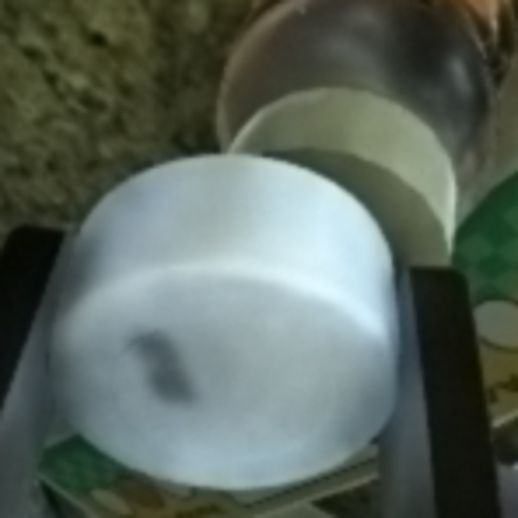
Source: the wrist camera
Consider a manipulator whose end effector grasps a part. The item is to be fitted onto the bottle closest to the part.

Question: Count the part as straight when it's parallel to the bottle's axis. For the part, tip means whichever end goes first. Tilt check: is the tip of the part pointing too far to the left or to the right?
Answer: left

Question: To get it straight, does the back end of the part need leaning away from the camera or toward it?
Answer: Away from the camera

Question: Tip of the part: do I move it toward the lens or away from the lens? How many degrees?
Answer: Toward the lens, 4°

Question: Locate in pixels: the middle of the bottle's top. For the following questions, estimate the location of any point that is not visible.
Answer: (320, 258)

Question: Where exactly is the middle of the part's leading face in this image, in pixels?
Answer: (231, 286)

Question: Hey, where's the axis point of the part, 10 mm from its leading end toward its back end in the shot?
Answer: (226, 341)

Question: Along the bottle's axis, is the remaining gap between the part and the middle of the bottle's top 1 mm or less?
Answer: No

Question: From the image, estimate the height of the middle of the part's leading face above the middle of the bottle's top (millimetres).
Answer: 10

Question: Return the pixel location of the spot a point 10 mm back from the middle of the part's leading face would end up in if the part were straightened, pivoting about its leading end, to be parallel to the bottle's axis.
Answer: (207, 340)

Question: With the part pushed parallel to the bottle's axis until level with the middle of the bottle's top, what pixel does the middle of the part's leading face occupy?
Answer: (250, 241)
